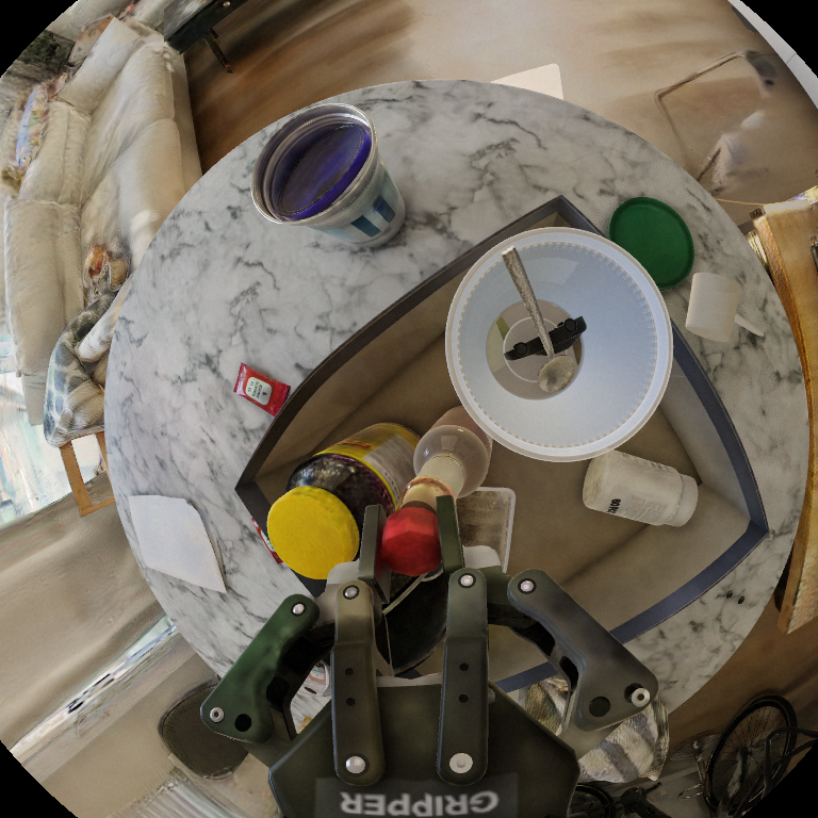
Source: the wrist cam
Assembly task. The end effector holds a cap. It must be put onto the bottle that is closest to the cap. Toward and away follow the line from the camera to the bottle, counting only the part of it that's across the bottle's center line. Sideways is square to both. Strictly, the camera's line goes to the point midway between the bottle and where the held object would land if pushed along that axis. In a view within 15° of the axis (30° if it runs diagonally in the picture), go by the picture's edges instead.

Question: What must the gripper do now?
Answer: Swing the cap's rear end 18 deg left and 7 deg toward the camera, pivoting on its leading end. Then push it straight on.

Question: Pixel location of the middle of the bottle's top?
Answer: (417, 519)

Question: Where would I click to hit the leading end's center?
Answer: (413, 530)

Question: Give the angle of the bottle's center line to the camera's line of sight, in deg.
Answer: 29

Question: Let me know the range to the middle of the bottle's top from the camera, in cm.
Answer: 15.9 cm

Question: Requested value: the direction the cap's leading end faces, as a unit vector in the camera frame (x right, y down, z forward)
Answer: [0.03, -0.38, 0.93]

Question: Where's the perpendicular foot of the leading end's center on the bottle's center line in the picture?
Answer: (411, 529)

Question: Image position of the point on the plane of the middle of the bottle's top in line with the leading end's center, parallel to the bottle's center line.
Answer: (418, 520)

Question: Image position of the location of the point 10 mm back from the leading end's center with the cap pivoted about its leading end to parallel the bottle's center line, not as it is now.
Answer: (406, 542)
